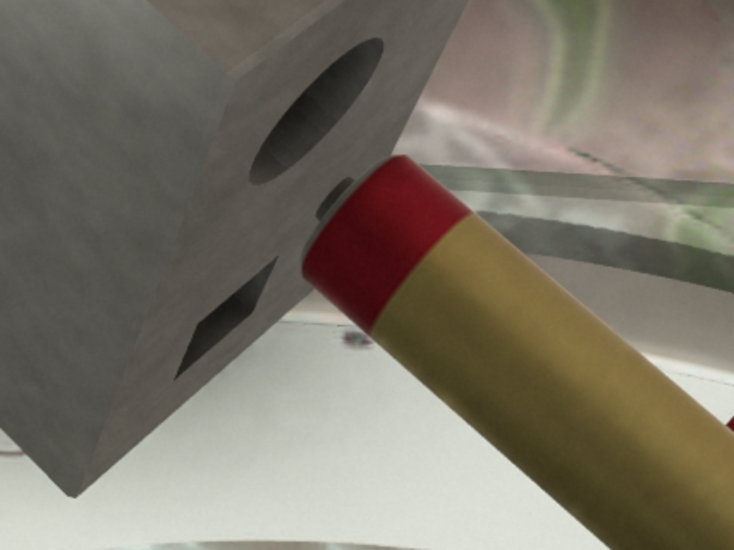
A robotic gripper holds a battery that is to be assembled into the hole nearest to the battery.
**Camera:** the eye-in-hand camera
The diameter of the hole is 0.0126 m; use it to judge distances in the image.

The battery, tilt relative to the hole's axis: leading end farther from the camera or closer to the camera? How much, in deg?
0°
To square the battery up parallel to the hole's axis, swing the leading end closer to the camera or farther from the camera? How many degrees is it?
0°
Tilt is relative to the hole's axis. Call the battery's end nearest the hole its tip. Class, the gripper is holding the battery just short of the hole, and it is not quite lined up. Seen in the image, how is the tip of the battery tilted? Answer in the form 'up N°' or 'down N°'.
down 2°
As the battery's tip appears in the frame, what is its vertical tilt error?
Tip tilted down
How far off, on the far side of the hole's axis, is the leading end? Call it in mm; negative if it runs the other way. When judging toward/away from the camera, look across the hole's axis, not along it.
-0.4
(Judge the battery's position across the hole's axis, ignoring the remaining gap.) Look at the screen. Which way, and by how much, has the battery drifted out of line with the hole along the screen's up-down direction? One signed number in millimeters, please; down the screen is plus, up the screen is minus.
+3.4 mm
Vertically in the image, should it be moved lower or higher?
Higher
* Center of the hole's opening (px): (317, 111)
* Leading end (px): (333, 196)
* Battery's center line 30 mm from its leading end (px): (698, 513)
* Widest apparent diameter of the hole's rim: 194 px
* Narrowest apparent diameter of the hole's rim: 46 px
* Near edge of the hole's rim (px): (300, 94)
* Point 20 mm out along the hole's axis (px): (546, 318)
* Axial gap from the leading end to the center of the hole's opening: 4.7 mm
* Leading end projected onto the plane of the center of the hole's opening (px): (281, 149)
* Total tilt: 2°
